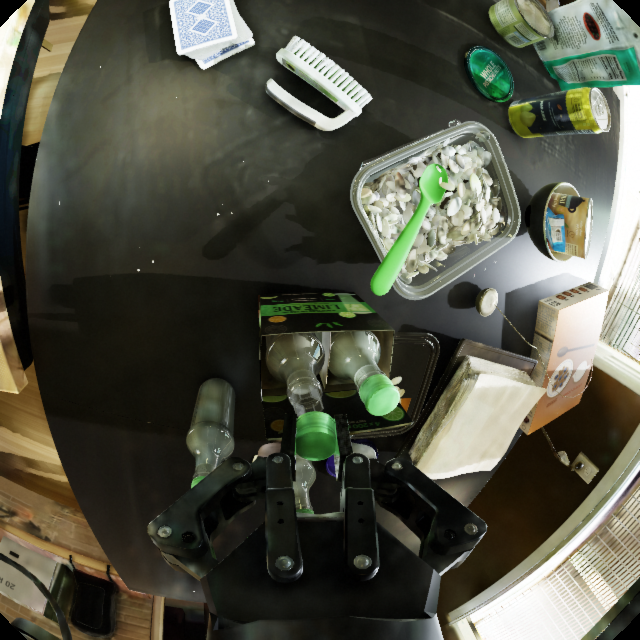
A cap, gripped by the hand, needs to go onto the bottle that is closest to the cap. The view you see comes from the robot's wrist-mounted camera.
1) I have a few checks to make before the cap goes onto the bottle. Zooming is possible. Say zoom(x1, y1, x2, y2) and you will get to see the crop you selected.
zoom(280, 380, 380, 480)
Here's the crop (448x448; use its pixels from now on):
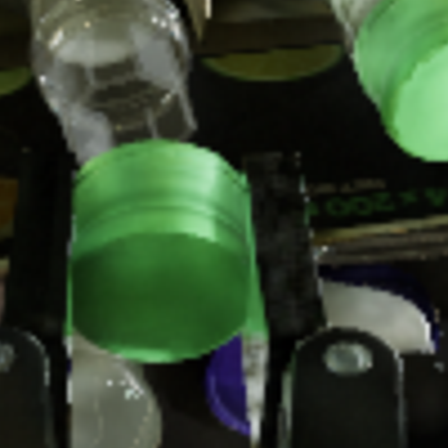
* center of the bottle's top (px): (129, 125)
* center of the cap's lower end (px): (156, 208)
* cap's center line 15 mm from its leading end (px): (159, 287)
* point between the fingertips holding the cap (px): (155, 204)
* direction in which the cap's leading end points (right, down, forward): [-0.04, -0.39, 0.92]
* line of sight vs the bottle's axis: 40 degrees
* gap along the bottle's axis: 18.8 mm
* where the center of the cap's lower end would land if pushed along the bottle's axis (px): (132, 124)
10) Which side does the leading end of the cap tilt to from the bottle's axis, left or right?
right
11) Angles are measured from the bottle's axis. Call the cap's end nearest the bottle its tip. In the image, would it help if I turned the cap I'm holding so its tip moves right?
No
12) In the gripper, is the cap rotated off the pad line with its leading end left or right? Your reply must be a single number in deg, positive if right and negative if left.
0
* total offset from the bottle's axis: 0.4 mm
